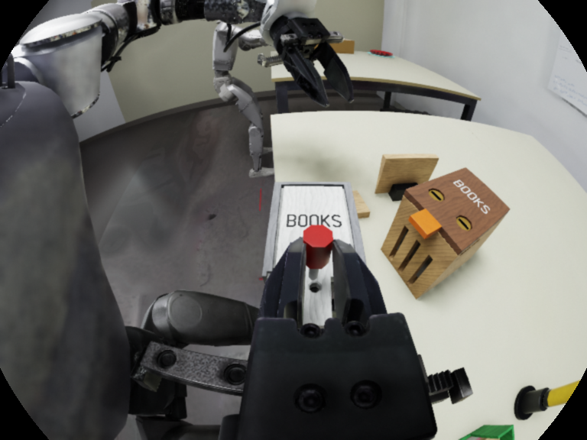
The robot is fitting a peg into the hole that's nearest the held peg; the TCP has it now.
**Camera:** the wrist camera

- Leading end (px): (312, 278)
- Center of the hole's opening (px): (314, 287)
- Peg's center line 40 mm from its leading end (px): (317, 239)
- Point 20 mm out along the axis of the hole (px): (316, 273)
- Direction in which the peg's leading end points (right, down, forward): [0.00, 0.71, 0.71]
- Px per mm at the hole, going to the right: 1.5
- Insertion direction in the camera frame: [0.04, 0.66, 0.75]
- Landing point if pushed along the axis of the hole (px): (312, 283)
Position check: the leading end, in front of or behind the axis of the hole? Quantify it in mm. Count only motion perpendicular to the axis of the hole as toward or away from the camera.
Behind, 3 mm
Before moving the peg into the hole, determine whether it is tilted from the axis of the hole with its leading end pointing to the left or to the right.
Left
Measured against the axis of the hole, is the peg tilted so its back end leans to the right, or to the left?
Right
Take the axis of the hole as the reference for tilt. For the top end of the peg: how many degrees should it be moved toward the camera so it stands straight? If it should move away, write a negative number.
+4°
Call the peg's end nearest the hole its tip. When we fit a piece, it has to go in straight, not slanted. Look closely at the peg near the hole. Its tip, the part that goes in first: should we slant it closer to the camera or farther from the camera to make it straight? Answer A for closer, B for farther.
B
